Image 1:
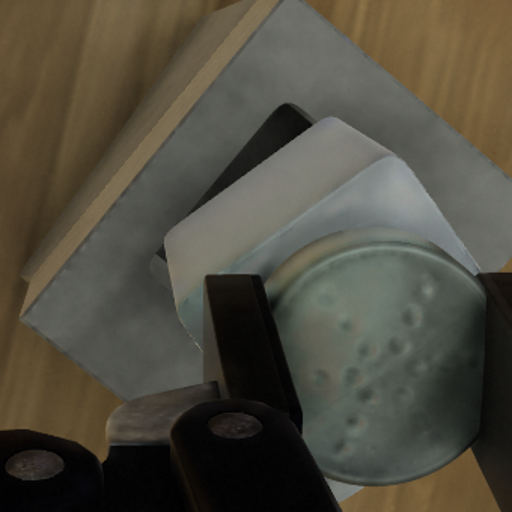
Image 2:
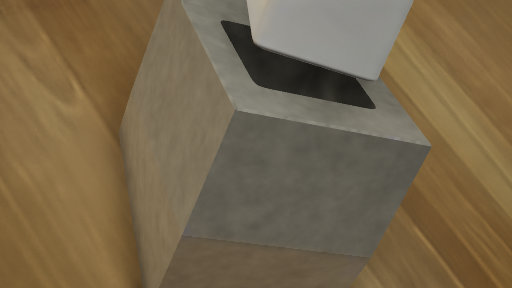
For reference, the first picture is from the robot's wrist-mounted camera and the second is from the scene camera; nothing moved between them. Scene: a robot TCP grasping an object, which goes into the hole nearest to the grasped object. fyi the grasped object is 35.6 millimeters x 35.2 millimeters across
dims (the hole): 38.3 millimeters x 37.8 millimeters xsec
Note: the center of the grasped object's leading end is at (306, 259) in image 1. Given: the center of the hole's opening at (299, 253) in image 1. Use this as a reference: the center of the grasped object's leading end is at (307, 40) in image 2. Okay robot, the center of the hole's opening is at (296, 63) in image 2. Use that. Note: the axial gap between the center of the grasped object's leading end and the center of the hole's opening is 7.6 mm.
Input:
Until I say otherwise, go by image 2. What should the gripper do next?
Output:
Roll the object 14.2° counterclockwise, as seen from its tail end. Then push it straight in.
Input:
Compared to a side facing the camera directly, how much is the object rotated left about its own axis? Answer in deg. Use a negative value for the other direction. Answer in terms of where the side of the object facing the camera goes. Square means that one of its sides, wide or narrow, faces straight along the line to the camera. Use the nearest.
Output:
-14.9
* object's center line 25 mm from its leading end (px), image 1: (329, 293)
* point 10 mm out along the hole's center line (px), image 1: (307, 264)
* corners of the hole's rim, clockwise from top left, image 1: (286, 95), (456, 238), (311, 404), (142, 268)
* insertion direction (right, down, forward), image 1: [0.00, -0.22, 0.98]
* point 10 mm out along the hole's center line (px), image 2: (310, 32)
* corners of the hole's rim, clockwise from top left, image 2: (217, 18), (331, 44), (379, 110), (255, 86)
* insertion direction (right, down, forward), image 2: [-0.36, 0.81, 0.45]
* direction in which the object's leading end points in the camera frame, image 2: [-0.34, 0.83, 0.45]
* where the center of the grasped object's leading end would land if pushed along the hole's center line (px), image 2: (297, 64)
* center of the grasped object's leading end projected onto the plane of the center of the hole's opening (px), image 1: (300, 252)
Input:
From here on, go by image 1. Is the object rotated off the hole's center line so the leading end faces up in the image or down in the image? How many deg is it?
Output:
1.4° up
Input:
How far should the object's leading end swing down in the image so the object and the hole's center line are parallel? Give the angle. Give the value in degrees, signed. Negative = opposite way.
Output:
1.4
